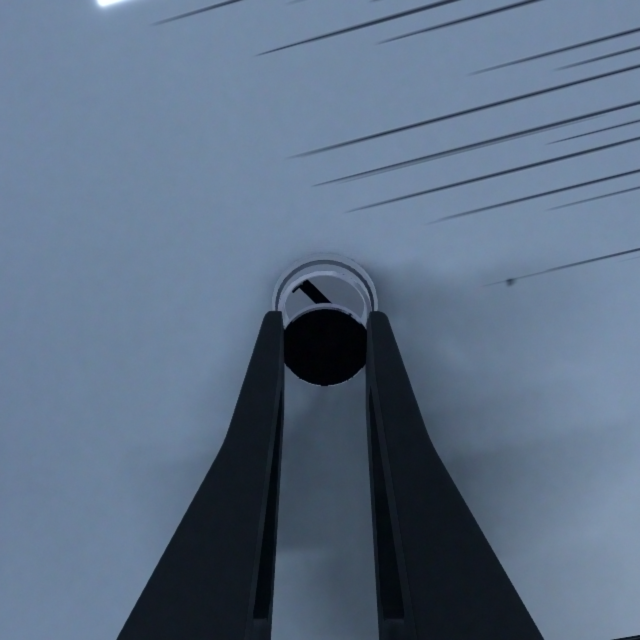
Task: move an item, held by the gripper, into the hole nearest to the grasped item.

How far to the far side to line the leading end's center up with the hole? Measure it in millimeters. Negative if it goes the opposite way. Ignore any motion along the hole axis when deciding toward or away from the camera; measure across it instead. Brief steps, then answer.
Leading end at (325, 341), hole at (324, 315)
Gap along the axis ≈ 28.3 mm
Pushed straight in, it lands at (325, 295)
Its miss has a component of 19.9 px to the near side
Scale that way ≈ 3.42 px/mm
Offset = 19.9 / 3.42 = 5.8 mm
=> +5.8
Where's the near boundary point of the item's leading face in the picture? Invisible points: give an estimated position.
(325, 301)
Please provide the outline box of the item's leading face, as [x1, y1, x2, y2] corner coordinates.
[281, 301, 369, 380]
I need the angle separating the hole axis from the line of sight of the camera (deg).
24
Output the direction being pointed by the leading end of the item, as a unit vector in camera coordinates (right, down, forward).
[0.00, -0.42, 0.91]
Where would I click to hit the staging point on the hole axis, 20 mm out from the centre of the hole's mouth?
(324, 348)
